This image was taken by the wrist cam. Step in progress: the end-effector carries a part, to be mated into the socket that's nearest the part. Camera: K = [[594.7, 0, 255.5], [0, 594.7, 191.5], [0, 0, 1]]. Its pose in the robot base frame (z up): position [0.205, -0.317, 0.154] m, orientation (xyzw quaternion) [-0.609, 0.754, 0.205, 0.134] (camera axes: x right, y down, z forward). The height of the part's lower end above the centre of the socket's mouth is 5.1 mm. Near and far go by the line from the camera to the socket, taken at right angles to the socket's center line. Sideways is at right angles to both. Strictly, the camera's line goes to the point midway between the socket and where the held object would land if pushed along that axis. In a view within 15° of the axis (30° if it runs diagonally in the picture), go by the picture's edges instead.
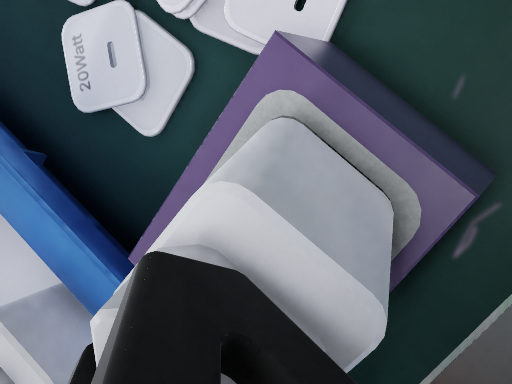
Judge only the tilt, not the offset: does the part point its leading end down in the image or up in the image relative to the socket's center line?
up
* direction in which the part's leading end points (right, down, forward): [0.23, -0.32, 0.92]
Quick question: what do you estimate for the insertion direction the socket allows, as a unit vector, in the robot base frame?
[0.00, 0.00, -1.00]
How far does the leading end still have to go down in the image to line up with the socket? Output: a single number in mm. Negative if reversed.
+0.5
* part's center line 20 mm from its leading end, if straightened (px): (248, 233)
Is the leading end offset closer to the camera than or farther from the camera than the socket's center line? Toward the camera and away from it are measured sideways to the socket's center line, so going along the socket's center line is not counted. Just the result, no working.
closer
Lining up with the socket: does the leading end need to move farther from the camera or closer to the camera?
farther
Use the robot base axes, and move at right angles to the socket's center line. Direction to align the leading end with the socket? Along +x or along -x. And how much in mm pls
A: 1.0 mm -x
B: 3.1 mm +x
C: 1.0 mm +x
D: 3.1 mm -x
A
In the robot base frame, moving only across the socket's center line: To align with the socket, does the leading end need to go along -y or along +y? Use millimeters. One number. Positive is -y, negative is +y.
-2.1
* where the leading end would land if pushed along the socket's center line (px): (301, 209)
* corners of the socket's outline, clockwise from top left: (280, 103), (406, 210), (306, 324), (199, 220)
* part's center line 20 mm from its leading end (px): (272, 253)
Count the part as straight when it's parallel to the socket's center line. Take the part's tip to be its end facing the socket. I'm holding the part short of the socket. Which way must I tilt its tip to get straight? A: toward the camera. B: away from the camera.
A
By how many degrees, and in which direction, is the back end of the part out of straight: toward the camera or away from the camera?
7°, toward the camera
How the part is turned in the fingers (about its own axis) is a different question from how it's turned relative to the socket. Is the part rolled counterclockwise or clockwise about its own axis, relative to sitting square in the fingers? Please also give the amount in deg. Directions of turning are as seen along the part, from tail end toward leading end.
6° clockwise
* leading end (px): (292, 214)
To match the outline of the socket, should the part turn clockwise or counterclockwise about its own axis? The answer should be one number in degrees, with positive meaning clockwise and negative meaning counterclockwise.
-5
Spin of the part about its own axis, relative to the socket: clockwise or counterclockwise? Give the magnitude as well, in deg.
5° clockwise
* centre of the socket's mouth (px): (294, 216)
